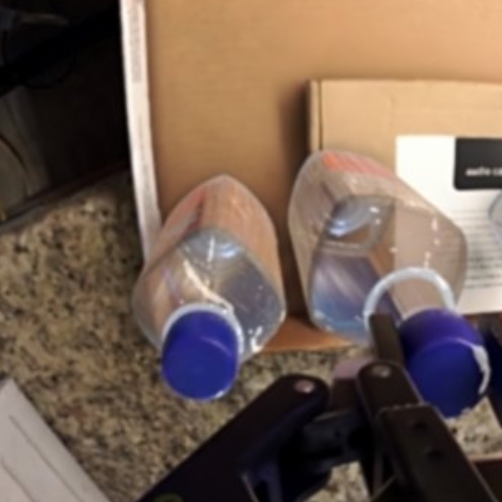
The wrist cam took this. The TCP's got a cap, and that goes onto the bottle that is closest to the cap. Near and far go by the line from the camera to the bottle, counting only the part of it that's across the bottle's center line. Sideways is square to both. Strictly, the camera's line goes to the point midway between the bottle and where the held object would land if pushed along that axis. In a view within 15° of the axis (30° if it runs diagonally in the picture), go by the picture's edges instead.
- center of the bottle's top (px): [424, 336]
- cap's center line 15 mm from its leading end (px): [442, 371]
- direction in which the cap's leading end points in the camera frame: [-0.04, -0.38, 0.93]
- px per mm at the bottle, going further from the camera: 2.5
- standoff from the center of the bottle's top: 4.5 mm
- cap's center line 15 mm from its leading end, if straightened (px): [448, 374]
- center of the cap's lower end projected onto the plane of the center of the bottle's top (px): [428, 342]
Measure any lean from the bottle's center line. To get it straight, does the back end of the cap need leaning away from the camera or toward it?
Away from the camera
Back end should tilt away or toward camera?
away
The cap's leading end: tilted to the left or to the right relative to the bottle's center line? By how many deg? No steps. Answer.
right, 3°
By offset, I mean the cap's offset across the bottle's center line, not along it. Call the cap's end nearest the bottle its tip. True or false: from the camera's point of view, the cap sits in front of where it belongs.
False
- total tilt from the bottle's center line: 8°
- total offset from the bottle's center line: 2.9 mm
